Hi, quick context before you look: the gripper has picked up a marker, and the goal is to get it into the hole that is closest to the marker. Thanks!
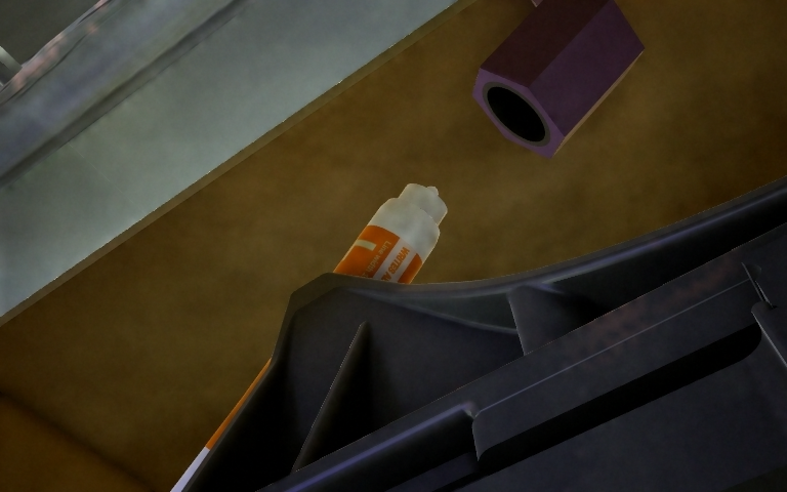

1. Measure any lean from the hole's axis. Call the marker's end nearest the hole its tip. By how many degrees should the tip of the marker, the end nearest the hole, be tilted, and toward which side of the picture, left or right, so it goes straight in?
7° to the right

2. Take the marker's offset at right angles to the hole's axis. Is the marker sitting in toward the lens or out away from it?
in

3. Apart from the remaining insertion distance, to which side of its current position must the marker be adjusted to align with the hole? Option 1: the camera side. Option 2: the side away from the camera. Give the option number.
2

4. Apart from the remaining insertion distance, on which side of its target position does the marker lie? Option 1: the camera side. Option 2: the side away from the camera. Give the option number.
1

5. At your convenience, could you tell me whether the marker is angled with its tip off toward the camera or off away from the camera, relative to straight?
Away
